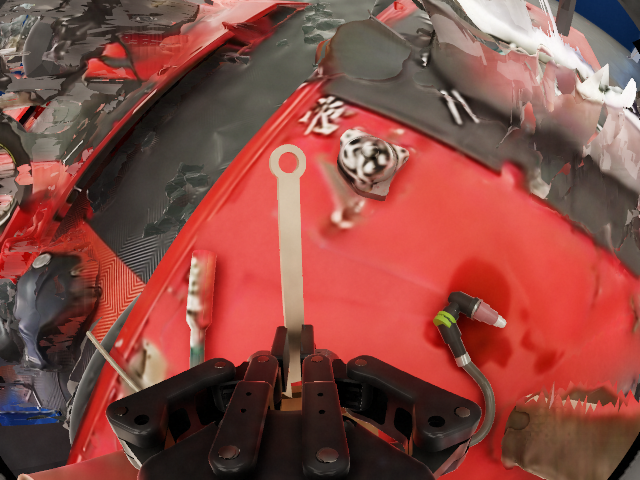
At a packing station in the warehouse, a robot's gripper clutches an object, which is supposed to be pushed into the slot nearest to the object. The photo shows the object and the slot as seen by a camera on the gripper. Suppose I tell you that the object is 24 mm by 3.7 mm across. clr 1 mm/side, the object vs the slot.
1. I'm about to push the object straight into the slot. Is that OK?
Not yet. Swing the object's rear end 8 deg left, pivoting on its leading end. Roll it 22 deg clockwise, as seen from its rear end. Then push it straight in.

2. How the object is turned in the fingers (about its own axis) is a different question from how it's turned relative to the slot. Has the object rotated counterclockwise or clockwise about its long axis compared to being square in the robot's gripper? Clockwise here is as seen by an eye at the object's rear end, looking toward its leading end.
Counterclockwise
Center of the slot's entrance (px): [298, 394]
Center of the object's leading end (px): [299, 394]
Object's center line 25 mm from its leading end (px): [297, 364]
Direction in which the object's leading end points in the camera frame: [0.02, 0.98, 0.18]
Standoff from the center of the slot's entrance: 1.1 mm
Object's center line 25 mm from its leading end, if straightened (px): [291, 365]
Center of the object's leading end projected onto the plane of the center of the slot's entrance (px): [299, 395]
